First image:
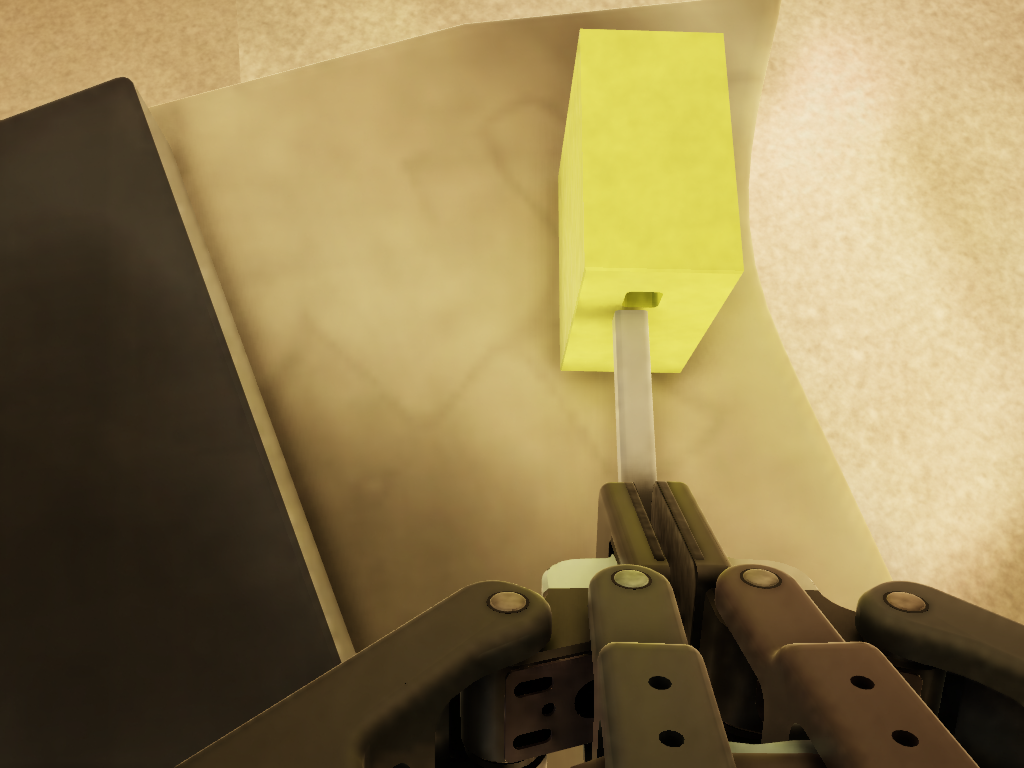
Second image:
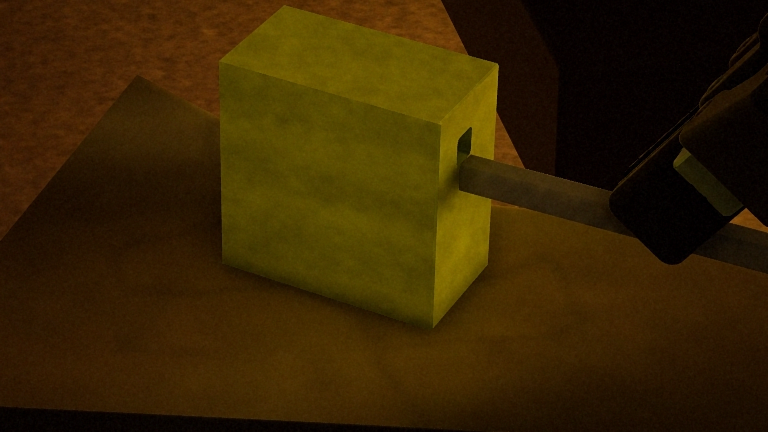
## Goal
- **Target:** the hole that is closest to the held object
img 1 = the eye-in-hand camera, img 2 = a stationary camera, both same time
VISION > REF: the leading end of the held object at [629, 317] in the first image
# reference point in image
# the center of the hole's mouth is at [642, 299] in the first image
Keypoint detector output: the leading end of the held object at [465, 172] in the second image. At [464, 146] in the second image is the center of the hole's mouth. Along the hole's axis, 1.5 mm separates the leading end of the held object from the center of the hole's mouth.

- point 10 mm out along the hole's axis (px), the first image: [644, 344]
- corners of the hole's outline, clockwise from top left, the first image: [626, 291], [664, 292], [657, 307], [621, 307]
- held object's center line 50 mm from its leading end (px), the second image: [666, 226]
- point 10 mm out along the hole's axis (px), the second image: [503, 157]
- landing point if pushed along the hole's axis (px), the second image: [459, 170]
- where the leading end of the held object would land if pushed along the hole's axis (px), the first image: [629, 310]
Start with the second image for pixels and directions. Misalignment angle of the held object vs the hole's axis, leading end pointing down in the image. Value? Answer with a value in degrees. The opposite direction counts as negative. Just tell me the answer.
1
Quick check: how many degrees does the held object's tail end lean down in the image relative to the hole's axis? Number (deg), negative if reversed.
-1
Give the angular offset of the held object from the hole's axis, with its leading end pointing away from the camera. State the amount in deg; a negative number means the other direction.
1
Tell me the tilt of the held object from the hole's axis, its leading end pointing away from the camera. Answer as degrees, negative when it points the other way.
1
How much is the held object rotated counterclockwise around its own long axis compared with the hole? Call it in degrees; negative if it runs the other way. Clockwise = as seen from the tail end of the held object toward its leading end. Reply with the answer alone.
2
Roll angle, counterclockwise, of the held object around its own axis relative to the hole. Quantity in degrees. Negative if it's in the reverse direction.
2
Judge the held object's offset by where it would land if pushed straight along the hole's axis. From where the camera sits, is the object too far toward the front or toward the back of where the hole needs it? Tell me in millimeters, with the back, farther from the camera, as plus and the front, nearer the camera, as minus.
+1.8 mm
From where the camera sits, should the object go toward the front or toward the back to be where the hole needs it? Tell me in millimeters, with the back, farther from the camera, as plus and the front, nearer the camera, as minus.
-1.8 mm
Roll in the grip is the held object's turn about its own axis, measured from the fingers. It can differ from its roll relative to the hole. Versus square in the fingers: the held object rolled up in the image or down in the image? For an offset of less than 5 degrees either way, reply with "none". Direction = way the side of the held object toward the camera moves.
none
